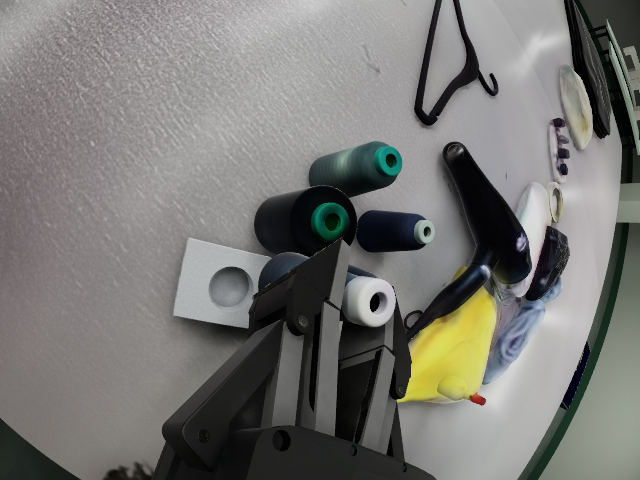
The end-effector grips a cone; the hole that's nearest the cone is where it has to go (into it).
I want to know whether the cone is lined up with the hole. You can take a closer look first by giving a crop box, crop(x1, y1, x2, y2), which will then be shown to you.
crop(80, 140, 350, 410)
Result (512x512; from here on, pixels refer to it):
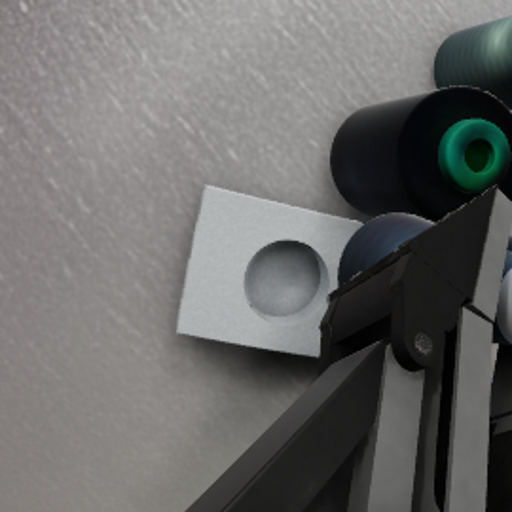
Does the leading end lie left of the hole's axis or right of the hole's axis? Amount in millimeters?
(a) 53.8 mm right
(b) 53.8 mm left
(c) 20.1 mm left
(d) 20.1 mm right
d
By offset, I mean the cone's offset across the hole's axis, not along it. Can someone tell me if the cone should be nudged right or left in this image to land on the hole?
It should be nudged left.
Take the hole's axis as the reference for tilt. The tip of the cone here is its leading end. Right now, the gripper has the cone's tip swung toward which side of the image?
Left
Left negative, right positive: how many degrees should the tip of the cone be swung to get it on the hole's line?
3°
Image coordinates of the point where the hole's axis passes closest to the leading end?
[340, 338]
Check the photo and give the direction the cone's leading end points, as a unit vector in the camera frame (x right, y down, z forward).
[-0.48, 0.04, 0.87]
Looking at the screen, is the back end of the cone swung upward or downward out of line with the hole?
upward
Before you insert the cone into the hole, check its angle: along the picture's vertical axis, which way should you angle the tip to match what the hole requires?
Up
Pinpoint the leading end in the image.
[395, 275]
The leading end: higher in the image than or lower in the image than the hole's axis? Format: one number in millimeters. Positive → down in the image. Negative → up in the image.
-20.2
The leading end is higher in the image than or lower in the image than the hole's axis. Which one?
Higher
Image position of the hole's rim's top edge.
[285, 239]
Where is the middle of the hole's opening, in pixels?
[287, 283]
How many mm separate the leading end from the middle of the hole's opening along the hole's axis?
Unclear from nearly end-on: roughly 79 to 110 mm. A side view would help.
